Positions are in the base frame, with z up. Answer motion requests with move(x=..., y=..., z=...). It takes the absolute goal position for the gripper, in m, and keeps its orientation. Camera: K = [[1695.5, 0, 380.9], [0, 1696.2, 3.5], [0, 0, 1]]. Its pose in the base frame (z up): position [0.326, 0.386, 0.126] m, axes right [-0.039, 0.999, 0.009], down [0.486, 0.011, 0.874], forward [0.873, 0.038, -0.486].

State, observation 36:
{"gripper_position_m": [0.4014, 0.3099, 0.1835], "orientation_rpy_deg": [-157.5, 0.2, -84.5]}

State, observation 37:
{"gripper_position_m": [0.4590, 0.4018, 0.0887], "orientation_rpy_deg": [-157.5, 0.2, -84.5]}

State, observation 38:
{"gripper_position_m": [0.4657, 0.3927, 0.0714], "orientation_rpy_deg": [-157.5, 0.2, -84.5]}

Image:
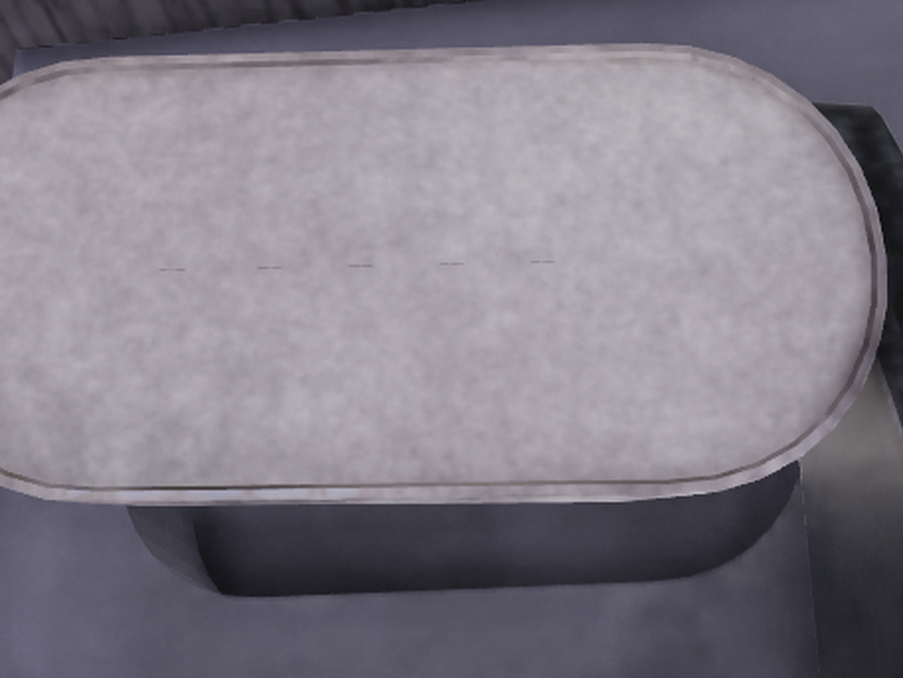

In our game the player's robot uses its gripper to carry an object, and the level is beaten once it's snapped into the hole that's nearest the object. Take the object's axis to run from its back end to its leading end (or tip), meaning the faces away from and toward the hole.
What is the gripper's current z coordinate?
0.0714 m

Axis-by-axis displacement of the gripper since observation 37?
[0.0067, -0.0091, -0.0173]
